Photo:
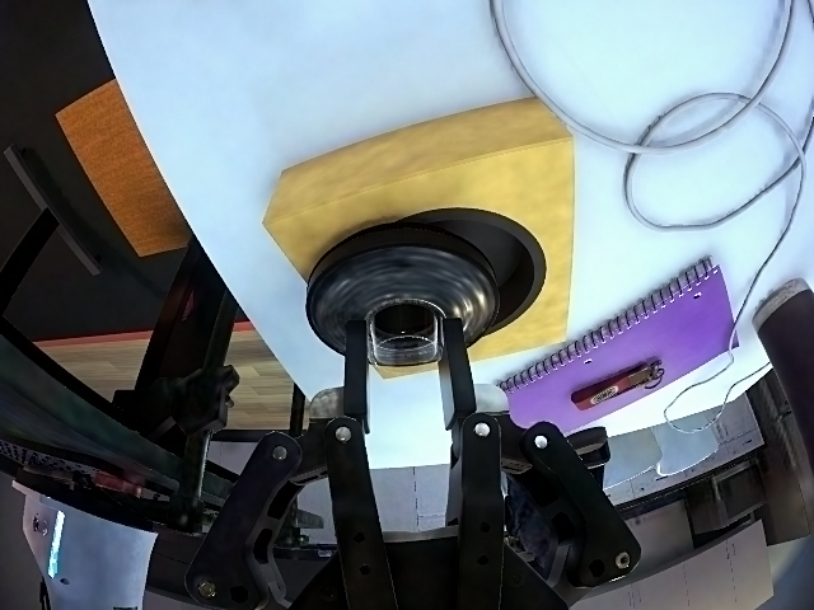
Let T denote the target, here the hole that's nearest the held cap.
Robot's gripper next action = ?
Shift the held cap 19.3 mm right and 6.8 mm away from the camera. Then push it straight in.
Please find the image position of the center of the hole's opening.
(447, 290)
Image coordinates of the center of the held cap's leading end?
(401, 288)
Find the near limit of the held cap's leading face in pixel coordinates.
(390, 222)
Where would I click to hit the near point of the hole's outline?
(444, 220)
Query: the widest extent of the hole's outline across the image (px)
179 px
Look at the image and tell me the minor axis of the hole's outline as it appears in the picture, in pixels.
117 px
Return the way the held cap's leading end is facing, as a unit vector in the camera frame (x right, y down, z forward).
[-0.05, -0.76, 0.64]
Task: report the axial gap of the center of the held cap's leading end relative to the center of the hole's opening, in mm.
1.8 mm
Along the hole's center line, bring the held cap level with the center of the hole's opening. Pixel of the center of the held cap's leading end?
(401, 285)
